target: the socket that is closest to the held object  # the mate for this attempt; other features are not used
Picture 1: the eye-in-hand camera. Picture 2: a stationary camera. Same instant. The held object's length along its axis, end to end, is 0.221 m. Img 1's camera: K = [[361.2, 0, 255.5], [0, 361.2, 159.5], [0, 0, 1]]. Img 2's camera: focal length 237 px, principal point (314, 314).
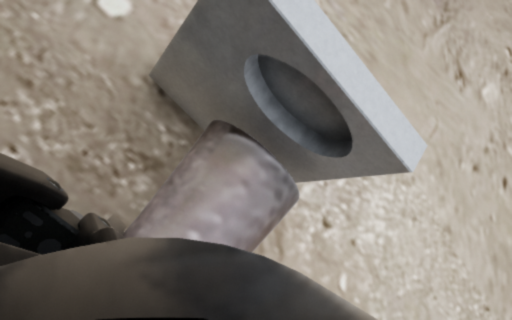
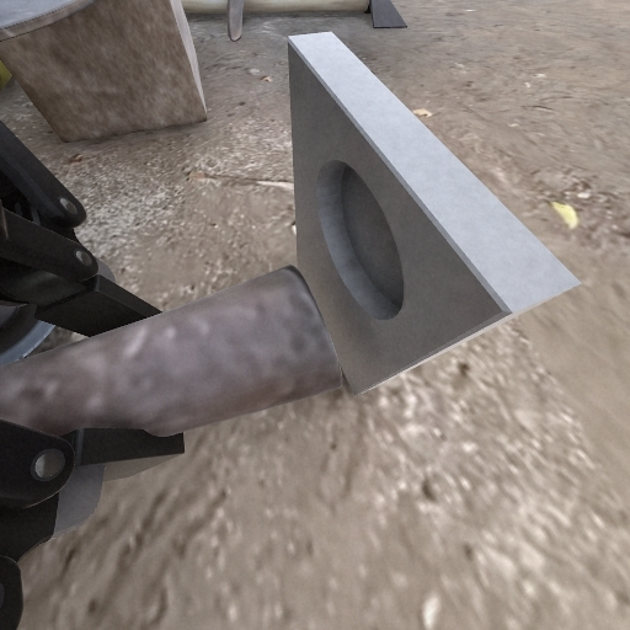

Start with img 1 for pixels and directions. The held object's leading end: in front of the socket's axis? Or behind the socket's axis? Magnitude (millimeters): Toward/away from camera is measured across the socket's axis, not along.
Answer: 33.7 mm behind

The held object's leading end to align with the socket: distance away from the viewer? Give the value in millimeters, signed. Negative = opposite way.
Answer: -33.7

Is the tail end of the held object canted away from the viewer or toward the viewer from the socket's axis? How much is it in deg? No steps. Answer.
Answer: 1° away

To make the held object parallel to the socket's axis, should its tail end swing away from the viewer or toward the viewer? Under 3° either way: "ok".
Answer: ok

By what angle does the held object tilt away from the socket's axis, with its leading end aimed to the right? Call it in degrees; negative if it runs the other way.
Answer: 1

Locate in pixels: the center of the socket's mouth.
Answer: (295, 110)

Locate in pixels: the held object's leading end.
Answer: (254, 161)

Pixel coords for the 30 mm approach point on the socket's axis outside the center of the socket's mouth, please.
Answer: (254, 162)

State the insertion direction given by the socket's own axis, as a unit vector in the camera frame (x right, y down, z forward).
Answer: [0.57, -0.72, 0.39]

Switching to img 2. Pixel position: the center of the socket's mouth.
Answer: (350, 242)

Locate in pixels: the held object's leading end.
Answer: (314, 322)

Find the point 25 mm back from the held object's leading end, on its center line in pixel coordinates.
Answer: (256, 343)

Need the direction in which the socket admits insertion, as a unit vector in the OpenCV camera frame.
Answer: [0.92, -0.33, 0.19]

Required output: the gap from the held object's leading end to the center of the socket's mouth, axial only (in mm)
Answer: 15.4

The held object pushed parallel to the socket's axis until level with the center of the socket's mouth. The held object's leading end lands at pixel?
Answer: (347, 310)

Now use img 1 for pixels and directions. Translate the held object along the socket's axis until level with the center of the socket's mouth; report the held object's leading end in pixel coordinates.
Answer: (272, 139)
